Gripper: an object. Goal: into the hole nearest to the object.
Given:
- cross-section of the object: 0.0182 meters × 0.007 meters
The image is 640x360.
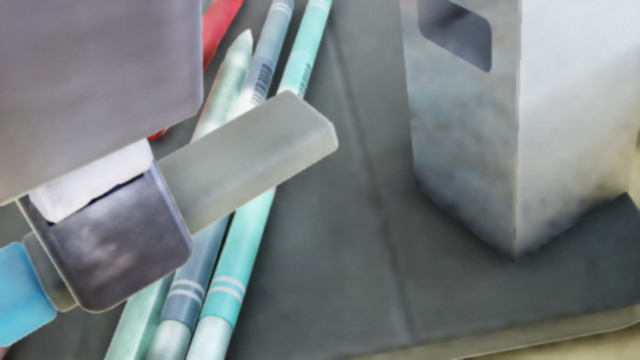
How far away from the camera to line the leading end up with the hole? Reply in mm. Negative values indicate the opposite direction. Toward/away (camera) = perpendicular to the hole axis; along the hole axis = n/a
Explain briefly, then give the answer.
Leading end at (314, 116), hole at (452, 28)
Gap along the axis ≈ 33.0 mm
Pushed straight in, it lands at (441, 52)
Its miss has a component of 20.1 px farther from the camera
Scale that way ≈ 2.59 px/mm
Offset = 20.1 / 2.59 = 7.8 mm
So: -7.8
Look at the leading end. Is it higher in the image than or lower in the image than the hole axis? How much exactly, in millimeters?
3.6 mm lower
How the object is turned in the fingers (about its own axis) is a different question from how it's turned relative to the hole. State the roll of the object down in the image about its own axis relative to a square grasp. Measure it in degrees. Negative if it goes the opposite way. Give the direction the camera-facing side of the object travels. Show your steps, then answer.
Across its leading end, its midline runs from (311, 102) to (318, 129)
Square in the fingers, that would run from (311, 102) to (318, 129)
So it's rolled about 0°
So: 0
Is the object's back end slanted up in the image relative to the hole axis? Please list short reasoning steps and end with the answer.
Leading end at (314, 116)
50 mm back along its center line: (92, 245)
If it were straight, that would be at (84, 231)
The difference has a component of 15.7 px down in the image
At about 5.48 px/mm, that's 15.7 / 5.48 = 2.9 mm
Its back end leans asin(2.9 / 50) = 3° that way, so its leading end points up in the image
So: no
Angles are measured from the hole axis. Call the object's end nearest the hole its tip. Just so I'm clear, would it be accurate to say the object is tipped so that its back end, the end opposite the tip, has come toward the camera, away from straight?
No
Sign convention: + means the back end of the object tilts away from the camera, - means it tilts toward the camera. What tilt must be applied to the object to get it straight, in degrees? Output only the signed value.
-3
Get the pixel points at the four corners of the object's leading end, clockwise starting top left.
(288, 84), (335, 122), (342, 149), (296, 110)
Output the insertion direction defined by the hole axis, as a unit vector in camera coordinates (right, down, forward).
[0.83, -0.45, 0.33]
